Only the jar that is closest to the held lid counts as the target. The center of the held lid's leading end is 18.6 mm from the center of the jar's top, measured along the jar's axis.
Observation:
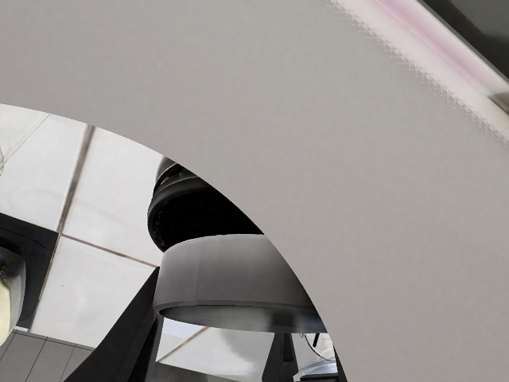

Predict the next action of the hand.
Swing the held lid's rear end 16 deg toward the camera, pivoting on its leading end. Shift the held lid 16 mm left and 11 mm away from the camera. Then push it straight on.
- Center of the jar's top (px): (219,238)
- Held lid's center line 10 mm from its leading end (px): (259,299)
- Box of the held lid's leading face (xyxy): [162, 233, 362, 289]
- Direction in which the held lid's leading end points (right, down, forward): [0.06, -0.88, 0.48]
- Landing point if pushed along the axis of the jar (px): (262,225)
